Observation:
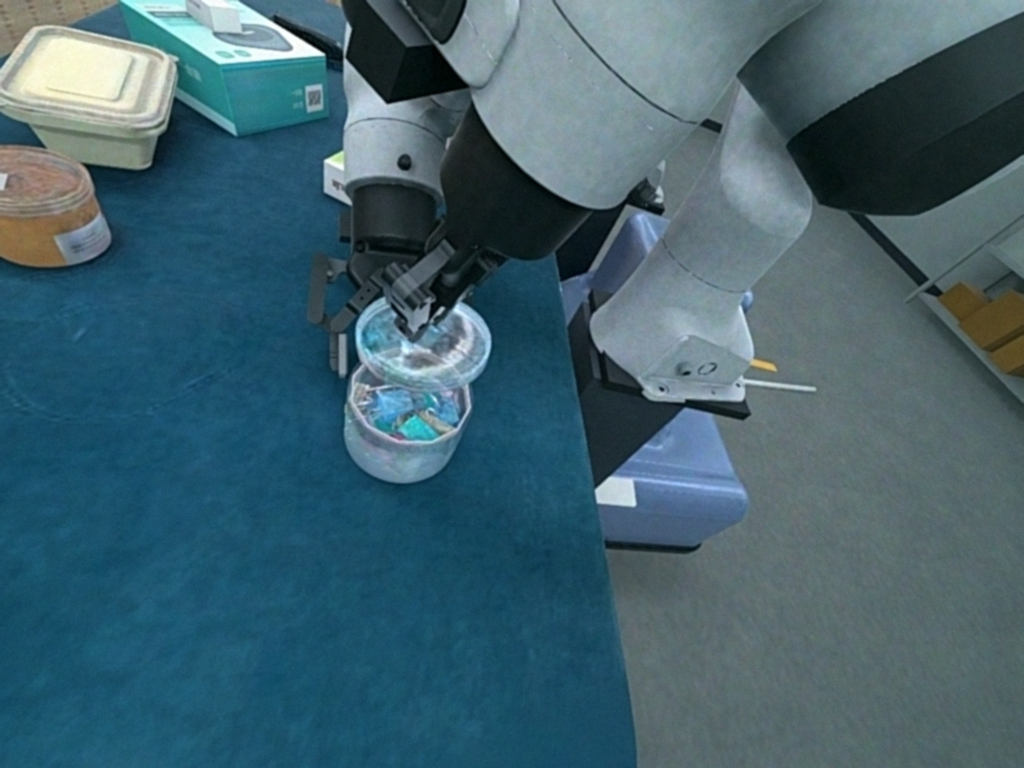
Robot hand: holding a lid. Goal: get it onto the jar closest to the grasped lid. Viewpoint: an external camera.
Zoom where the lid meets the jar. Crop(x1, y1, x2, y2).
crop(320, 280, 530, 490)
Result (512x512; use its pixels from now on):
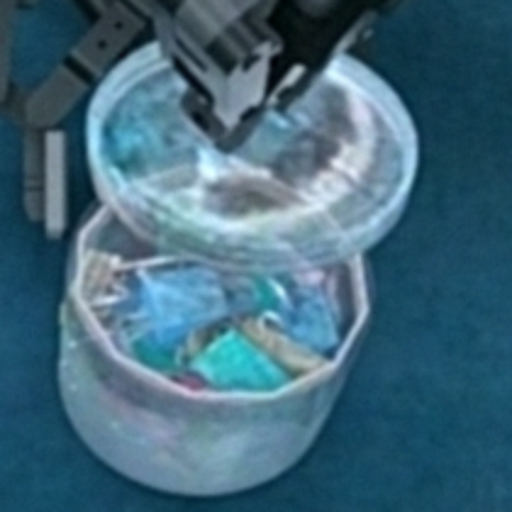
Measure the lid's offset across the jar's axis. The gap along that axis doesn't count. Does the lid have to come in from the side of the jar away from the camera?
Yes
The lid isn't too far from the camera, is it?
Yes, it is.
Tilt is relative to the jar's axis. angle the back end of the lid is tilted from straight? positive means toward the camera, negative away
-2°
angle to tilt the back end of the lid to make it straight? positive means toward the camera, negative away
+2°
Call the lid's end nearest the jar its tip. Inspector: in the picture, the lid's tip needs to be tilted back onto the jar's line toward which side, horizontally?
Left
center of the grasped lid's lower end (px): (255, 156)
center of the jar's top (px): (227, 273)
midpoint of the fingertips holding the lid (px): (245, 95)
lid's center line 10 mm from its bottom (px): (257, 133)
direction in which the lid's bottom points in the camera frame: [-0.22, 0.65, 0.73]
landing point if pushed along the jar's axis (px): (242, 207)
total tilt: 7°
